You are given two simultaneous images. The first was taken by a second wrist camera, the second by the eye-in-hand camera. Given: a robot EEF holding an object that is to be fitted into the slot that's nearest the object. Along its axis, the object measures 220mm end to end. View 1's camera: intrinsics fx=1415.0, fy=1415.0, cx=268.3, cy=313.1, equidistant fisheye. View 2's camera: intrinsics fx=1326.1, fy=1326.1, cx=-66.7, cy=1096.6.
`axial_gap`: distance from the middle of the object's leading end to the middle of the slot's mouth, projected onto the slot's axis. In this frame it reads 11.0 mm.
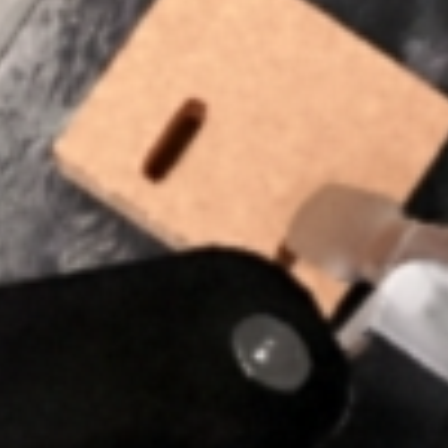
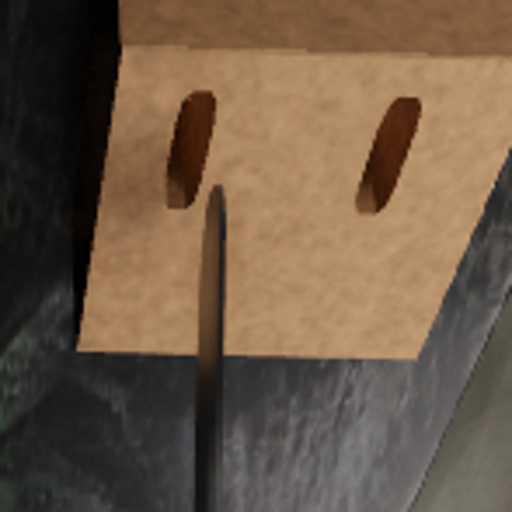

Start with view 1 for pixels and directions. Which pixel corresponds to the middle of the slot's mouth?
(307, 229)
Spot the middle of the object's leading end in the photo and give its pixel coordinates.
(301, 211)
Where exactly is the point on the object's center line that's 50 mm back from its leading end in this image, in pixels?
(332, 228)
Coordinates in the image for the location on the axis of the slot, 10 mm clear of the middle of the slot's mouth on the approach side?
(313, 225)
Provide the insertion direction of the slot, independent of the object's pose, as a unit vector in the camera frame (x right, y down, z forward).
[-0.09, 0.03, 1.00]
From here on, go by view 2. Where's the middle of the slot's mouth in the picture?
(188, 152)
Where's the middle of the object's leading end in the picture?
(212, 203)
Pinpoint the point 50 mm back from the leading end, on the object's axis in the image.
(210, 387)
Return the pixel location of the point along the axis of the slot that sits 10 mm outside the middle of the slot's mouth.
(191, 193)
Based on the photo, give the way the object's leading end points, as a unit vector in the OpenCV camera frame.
[0.10, -0.90, 0.43]
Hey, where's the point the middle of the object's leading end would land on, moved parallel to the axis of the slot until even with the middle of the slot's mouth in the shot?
(209, 158)
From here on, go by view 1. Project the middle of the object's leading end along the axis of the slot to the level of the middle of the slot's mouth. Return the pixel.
(295, 216)
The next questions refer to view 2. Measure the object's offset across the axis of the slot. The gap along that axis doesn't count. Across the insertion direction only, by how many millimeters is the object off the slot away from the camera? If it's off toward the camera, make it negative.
+2.0 mm
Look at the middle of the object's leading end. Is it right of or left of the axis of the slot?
right
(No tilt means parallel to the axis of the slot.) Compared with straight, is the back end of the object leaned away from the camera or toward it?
Toward the camera
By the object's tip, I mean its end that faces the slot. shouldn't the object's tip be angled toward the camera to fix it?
yes
